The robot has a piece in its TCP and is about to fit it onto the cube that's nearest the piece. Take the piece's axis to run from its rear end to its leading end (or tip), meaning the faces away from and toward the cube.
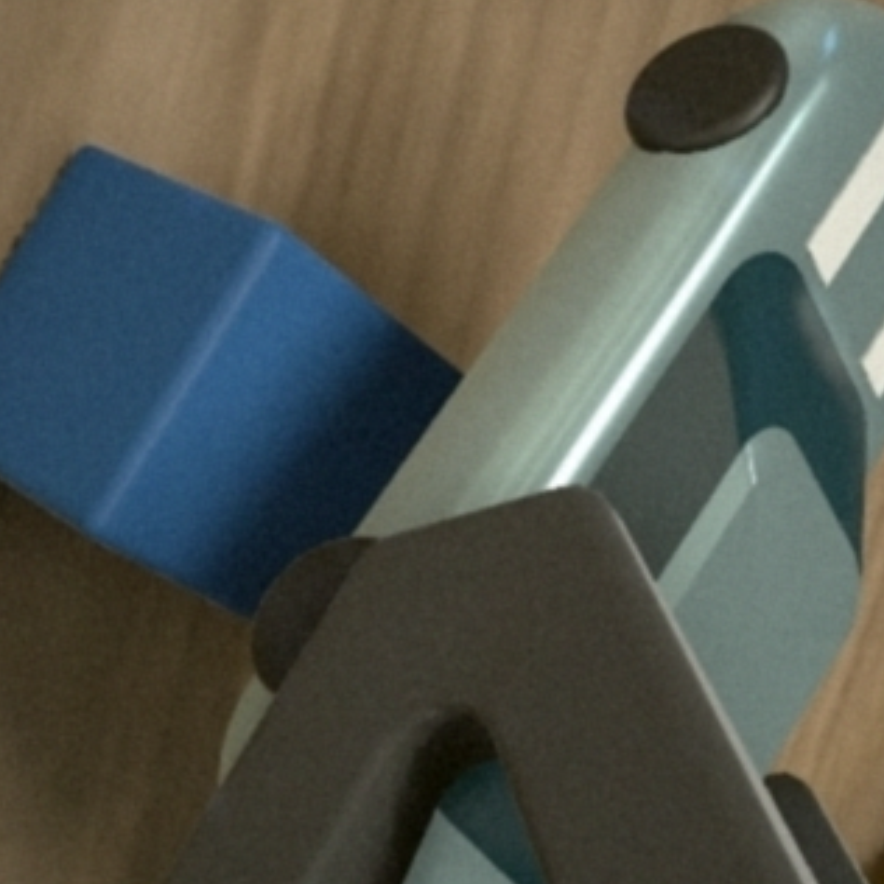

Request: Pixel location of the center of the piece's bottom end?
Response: (564, 464)
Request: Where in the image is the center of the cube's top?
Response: (297, 453)
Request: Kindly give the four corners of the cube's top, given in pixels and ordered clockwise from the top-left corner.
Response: (277, 214), (481, 378), (315, 660), (80, 541)
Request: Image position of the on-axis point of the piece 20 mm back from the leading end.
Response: (803, 540)
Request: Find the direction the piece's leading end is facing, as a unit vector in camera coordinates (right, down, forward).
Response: [-0.75, -0.28, 0.60]
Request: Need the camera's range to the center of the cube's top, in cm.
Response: 13.7 cm
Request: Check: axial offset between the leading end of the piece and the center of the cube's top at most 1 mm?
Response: No
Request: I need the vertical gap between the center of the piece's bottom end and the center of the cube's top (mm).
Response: 19.5 mm
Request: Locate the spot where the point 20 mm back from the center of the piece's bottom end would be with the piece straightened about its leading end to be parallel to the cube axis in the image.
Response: (790, 572)
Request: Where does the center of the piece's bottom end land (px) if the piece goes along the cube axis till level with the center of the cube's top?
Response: (381, 377)
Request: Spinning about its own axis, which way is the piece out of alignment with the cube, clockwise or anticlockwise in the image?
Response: It's out clockwise.
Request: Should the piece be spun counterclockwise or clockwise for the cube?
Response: Counterclockwise
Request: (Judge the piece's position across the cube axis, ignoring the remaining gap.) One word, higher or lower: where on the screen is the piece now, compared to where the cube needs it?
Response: higher
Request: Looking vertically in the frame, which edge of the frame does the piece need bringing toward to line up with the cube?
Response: The bottom edge
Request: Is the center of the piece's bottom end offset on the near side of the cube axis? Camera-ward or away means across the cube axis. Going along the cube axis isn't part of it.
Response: No
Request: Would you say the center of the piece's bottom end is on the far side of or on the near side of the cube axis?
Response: Far side
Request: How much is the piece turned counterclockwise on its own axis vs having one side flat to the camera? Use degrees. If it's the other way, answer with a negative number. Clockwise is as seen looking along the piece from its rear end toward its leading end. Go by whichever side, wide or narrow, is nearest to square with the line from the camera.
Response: -25
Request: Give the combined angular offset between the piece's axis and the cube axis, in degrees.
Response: 6 degrees
